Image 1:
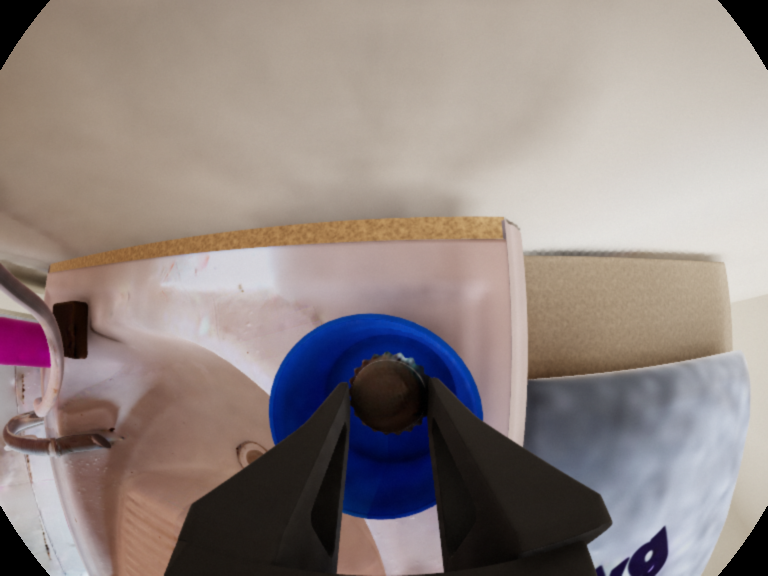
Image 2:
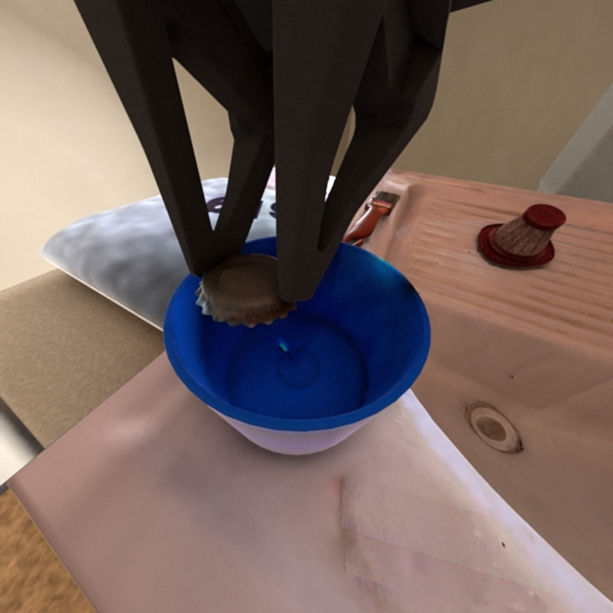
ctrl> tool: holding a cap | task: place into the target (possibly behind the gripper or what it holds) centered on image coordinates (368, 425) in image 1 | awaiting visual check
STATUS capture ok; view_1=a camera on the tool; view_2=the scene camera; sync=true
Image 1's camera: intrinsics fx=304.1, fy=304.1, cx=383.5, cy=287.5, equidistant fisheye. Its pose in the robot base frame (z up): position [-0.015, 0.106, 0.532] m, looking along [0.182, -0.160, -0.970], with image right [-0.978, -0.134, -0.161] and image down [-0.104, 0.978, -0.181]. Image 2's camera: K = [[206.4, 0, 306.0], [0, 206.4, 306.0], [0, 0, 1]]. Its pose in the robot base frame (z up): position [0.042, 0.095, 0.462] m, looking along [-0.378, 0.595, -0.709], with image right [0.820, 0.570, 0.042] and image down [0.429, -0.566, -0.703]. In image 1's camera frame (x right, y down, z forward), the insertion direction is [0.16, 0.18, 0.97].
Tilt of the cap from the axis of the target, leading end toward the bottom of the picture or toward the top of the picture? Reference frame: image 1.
up
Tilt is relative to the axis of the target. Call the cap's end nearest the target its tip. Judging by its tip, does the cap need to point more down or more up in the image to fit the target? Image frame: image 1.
down
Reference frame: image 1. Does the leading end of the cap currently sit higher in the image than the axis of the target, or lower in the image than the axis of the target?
higher
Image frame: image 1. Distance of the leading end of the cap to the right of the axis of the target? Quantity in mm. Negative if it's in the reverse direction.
10
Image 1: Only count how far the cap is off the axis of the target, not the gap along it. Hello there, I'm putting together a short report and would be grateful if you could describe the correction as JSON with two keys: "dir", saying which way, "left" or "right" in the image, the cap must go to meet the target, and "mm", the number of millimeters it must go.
{"dir": "left", "mm": 10}
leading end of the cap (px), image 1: [389, 394]
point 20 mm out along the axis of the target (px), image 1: [356, 439]
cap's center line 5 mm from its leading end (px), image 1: [387, 397]
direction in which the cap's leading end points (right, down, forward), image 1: [0.19, 0.11, 0.98]
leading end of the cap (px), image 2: [251, 289]
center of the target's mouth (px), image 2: [301, 292]
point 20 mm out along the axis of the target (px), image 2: [302, 245]
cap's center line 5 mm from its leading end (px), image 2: [250, 276]
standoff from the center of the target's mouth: 9 mm
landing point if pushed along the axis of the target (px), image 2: [255, 307]
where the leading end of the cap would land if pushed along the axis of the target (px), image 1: [392, 391]
